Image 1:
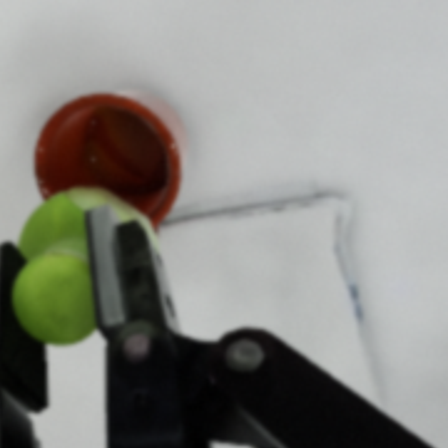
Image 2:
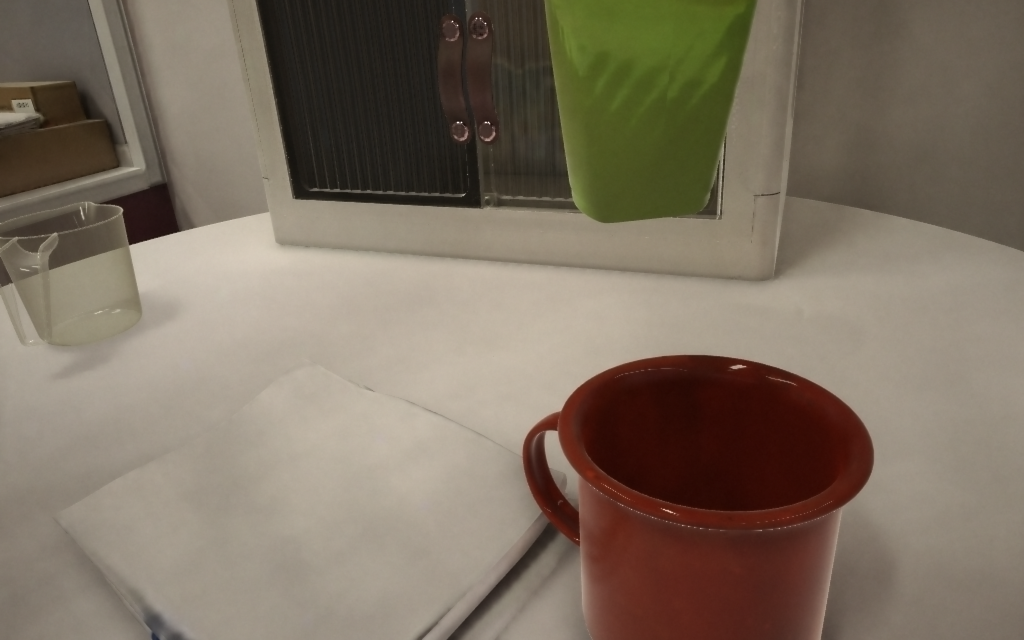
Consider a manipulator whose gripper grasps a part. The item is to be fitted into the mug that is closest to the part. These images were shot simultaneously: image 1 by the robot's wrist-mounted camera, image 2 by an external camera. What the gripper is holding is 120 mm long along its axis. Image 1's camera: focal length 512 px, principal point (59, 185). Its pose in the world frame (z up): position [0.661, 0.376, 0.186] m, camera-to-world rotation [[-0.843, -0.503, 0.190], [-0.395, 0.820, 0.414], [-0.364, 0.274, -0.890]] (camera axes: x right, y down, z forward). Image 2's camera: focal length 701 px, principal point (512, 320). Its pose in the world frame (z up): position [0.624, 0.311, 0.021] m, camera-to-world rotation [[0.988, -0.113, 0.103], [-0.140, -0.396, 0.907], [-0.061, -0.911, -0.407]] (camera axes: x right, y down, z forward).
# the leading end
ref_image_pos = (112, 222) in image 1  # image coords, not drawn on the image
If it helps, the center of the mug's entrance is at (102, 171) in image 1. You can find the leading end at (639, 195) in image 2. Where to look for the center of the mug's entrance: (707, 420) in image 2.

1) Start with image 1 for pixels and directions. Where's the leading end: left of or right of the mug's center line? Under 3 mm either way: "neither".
Right
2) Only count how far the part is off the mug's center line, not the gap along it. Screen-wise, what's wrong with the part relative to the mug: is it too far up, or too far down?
It's too far down on the screen.
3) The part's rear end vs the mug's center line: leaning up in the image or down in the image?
Up
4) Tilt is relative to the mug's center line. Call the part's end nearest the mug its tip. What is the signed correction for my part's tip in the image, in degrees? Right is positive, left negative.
9°
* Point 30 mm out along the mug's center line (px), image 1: (86, 184)
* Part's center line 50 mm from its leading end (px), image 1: (97, 242)
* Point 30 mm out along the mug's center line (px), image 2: (713, 331)
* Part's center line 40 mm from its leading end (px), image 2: (648, 28)
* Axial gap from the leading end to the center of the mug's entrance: 74.3 mm
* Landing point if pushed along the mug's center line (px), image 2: (636, 448)
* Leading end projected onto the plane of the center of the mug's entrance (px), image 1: (147, 179)
